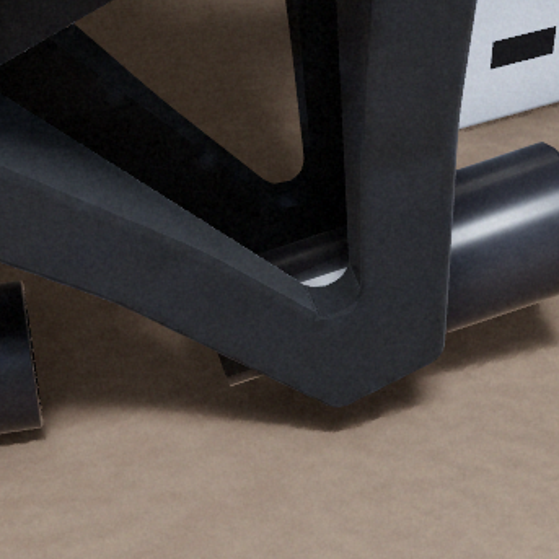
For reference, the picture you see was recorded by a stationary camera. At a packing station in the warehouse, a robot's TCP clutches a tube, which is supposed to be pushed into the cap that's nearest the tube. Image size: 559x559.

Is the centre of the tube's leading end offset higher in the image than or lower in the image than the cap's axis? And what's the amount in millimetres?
0 mm

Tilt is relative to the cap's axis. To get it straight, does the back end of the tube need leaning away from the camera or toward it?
Away from the camera

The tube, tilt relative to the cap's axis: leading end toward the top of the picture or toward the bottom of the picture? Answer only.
down

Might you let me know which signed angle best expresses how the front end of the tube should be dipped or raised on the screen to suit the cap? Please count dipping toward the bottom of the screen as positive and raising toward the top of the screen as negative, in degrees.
-10°
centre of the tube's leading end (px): (212, 330)
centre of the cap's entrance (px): (32, 353)
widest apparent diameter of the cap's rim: 130 px
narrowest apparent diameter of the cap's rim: 2 px
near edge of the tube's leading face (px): (210, 333)
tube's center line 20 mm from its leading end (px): (375, 276)
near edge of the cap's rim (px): (31, 353)
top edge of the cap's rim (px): (23, 288)
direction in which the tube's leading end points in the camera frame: [-0.95, 0.32, 0.02]
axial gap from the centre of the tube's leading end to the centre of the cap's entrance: 21 mm
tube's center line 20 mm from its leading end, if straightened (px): (377, 307)
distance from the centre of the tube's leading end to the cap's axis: 5 mm
